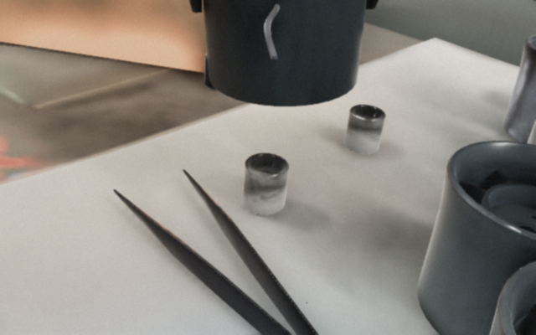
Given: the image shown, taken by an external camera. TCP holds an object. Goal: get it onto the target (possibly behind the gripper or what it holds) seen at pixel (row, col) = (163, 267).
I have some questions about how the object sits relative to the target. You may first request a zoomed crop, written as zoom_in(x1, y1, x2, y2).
zoom_in(160, 0, 470, 310)
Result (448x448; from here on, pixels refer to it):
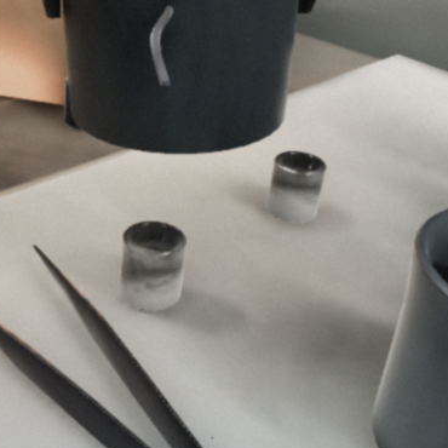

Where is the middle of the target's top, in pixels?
(155, 236)

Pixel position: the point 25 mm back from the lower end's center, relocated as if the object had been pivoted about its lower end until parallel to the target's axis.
(188, 5)

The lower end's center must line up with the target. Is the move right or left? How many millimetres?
Left, 2.5 mm

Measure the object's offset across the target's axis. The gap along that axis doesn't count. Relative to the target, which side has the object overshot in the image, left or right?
Right

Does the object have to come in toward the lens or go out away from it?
out

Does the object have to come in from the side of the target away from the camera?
No

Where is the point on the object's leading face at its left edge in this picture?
(71, 105)

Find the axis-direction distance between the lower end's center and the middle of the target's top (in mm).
39.9 mm

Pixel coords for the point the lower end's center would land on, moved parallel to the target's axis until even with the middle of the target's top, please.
(163, 246)

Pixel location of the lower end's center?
(177, 108)

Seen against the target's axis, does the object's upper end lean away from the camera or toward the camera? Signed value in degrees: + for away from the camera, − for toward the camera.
-0.5

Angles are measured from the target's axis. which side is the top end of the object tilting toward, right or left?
left

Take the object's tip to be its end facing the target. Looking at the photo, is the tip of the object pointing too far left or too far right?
It's pointing too far right.

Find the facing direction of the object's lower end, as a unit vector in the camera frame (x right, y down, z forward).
[-0.01, 0.85, 0.53]
